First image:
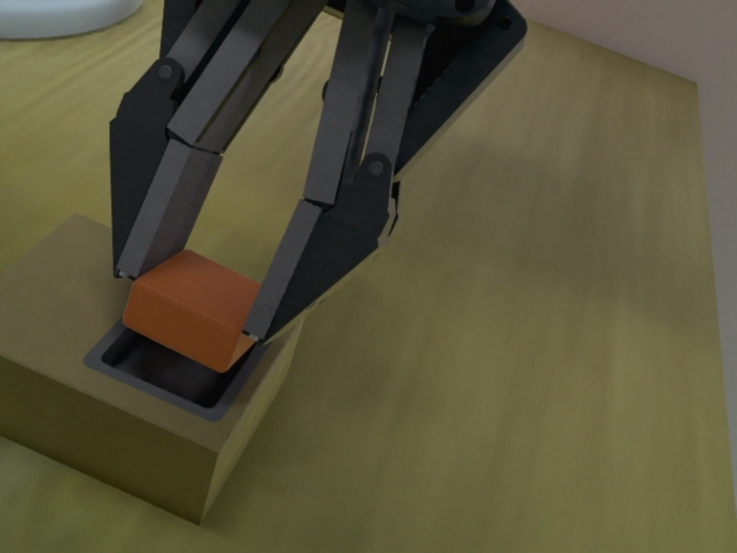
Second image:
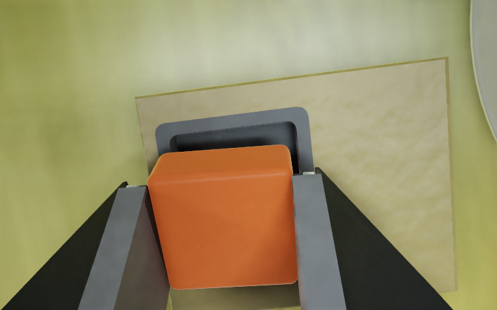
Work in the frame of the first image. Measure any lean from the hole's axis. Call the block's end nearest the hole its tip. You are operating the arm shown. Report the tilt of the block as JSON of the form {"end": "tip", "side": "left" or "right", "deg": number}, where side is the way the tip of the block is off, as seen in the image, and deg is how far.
{"end": "tip", "side": "left", "deg": 6}

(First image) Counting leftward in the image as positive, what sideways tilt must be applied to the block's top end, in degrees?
6°

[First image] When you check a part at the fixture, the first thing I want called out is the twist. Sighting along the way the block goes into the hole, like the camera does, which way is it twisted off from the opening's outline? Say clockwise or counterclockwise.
clockwise

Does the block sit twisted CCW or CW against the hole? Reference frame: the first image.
It sits twisted 2° CW.

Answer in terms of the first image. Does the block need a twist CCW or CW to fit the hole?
It needs a 2° twist CCW.

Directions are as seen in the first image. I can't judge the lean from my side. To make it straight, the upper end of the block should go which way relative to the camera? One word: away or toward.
toward

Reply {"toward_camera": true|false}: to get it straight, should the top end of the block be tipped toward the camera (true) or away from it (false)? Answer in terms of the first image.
{"toward_camera": true}

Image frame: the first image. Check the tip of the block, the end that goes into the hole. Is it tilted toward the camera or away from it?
Toward the camera

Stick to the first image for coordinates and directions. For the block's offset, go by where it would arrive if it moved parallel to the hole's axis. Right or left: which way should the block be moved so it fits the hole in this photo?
left

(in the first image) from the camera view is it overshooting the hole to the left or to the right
to the right

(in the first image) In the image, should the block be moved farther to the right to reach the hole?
No
